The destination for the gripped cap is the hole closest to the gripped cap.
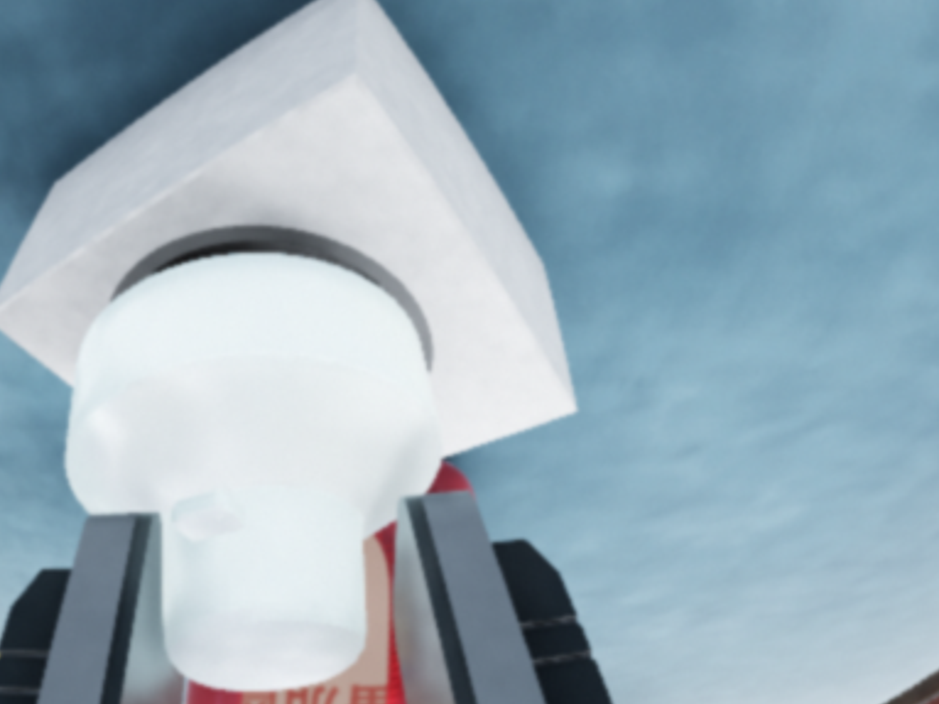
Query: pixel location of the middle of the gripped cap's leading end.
(250, 380)
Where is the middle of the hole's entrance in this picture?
(266, 358)
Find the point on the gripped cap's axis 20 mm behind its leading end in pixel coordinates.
(258, 527)
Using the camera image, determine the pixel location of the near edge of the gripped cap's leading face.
(268, 249)
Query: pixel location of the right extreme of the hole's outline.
(411, 380)
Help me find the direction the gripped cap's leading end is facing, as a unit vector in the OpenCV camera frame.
[-0.07, -0.80, 0.59]
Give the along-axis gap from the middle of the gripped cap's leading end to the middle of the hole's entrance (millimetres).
14.8 mm
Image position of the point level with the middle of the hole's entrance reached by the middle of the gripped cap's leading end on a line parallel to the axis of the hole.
(262, 298)
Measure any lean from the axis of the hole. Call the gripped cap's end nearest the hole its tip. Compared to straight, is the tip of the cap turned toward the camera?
Yes
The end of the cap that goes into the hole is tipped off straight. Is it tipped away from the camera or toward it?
toward
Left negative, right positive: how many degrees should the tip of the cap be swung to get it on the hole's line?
9°
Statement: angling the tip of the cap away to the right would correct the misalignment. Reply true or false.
true
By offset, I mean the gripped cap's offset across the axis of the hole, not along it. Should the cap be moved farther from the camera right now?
Yes
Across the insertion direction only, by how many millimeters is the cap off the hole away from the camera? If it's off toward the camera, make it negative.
-11.9 mm
